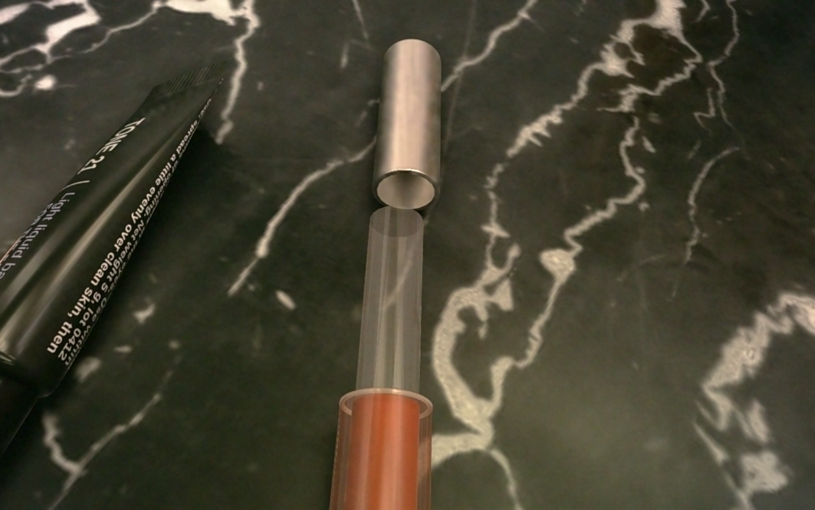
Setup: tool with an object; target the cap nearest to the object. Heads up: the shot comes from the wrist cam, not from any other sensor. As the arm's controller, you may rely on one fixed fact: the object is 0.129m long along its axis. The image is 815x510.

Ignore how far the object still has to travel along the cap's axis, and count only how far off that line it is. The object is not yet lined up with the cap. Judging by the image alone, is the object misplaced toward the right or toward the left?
Toward the left
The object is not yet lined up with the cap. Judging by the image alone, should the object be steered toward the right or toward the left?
Toward the right
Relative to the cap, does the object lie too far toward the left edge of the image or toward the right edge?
It lies too far toward the left edge.
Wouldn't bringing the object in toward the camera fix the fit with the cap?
No
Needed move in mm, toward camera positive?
-2.0 mm
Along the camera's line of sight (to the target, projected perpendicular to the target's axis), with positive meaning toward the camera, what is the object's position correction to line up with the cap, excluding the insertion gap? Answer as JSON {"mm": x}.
{"mm": -2.0}
